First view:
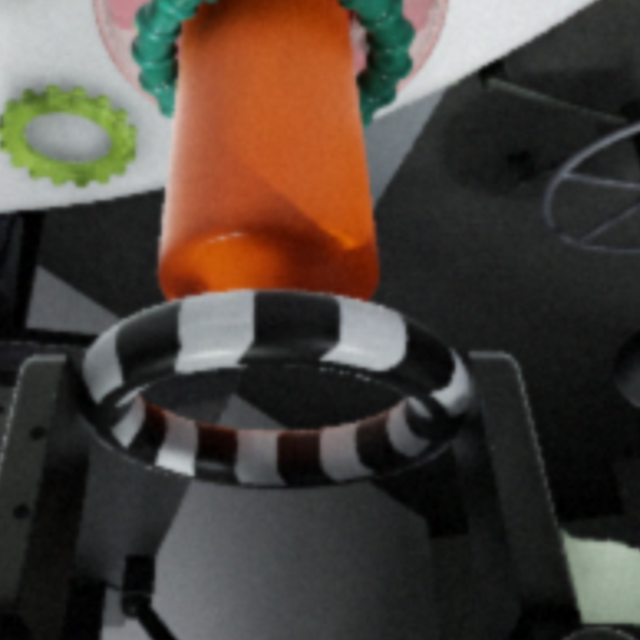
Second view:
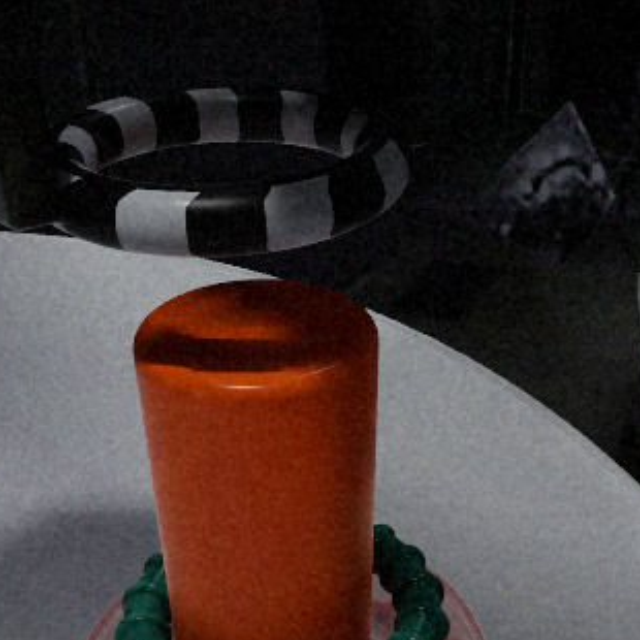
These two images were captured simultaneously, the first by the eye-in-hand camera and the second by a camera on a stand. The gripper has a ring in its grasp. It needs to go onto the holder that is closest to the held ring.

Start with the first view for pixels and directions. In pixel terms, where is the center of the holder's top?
(268,293)
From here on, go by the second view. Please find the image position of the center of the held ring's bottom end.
(222,191)
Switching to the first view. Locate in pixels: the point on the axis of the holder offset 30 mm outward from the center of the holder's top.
(269,455)
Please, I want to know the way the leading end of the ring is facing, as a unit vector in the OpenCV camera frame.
[0.03, -0.81, 0.59]
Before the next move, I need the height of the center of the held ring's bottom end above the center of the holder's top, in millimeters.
19.7 mm
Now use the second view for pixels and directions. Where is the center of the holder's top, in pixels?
(256,322)
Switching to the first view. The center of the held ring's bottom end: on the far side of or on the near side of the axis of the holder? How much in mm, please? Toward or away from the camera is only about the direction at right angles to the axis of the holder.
Near side, 9.2 mm
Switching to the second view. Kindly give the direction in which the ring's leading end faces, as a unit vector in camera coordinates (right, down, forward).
[-0.01, 0.86, 0.52]
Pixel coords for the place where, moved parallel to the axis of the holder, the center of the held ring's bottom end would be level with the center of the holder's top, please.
(230,302)
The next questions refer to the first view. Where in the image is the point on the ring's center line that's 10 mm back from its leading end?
(269,433)
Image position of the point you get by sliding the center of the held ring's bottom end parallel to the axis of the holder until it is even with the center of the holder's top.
(268,266)
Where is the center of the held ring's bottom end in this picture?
(269,372)
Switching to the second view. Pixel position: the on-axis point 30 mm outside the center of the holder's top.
(246,144)
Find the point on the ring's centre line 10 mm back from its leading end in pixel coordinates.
(217,131)
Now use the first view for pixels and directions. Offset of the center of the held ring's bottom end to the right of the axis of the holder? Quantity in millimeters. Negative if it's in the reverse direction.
+0.1
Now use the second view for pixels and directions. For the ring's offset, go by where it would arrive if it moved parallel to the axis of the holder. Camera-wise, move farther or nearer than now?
Nearer
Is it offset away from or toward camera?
Away
